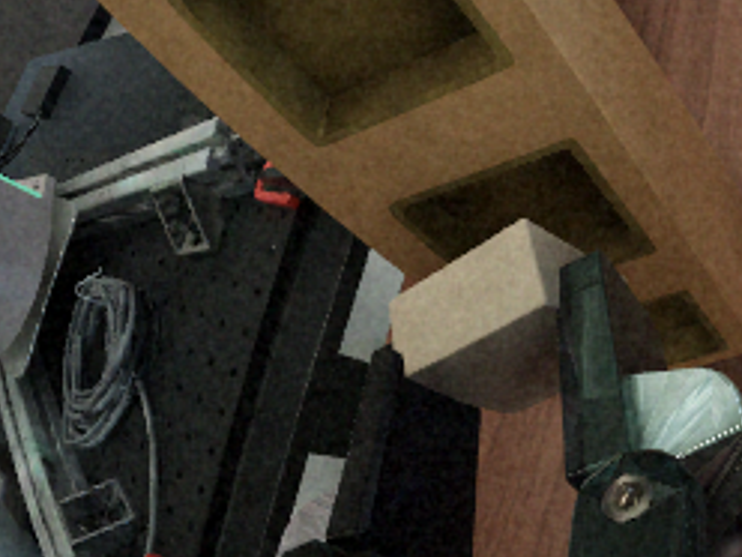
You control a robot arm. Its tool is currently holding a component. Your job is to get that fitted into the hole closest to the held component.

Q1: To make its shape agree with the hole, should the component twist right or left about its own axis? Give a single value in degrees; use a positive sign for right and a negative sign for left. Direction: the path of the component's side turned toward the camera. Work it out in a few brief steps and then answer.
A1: Across its leading end, its midline runs from (444, 327) to (581, 248)
Matched to the hole, that would run from (435, 323) to (588, 254)
So it's rolled about 9° left
So: 9
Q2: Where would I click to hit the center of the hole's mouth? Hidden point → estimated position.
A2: (525, 232)
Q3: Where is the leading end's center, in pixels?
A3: (508, 291)
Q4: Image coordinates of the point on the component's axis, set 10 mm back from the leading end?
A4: (519, 343)
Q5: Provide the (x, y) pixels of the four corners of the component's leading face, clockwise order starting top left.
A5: (382, 302), (523, 214), (627, 276), (497, 347)
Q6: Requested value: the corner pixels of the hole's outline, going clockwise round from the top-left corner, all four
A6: (395, 208), (568, 147), (646, 250), (493, 293)
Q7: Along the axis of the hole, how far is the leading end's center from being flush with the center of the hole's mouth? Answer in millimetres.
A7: 13.2 mm
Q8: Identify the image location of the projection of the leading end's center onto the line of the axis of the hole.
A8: (524, 295)
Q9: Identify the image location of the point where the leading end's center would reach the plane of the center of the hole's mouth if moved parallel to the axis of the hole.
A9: (510, 227)
